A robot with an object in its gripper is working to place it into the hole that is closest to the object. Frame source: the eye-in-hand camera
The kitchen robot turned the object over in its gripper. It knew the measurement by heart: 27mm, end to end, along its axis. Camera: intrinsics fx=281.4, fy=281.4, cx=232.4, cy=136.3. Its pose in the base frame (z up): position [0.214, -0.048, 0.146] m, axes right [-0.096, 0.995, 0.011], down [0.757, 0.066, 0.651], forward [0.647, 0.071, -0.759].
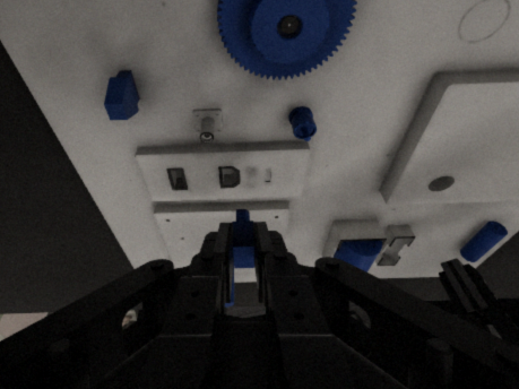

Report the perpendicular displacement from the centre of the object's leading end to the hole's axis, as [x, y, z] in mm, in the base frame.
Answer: [1.2, -8.3, 0.0]

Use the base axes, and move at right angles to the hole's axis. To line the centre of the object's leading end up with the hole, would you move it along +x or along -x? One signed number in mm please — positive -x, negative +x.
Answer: -1.2

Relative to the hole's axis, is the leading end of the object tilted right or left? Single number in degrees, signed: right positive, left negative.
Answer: +1

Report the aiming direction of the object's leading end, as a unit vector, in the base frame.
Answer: [0.07, 0.03, -1.00]

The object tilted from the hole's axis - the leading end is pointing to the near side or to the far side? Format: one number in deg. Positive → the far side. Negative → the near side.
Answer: +4

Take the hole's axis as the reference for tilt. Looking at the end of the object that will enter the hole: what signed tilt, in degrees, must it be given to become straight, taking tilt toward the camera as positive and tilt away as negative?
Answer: 4°
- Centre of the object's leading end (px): (243, 217)
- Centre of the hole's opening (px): (229, 177)
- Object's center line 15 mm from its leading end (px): (243, 239)
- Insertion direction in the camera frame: [-0.01, -0.65, 0.76]
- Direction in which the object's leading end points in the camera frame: [0.01, -0.59, 0.81]
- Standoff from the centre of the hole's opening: 33.4 mm
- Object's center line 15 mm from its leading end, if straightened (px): (244, 240)
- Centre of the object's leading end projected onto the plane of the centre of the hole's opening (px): (241, 177)
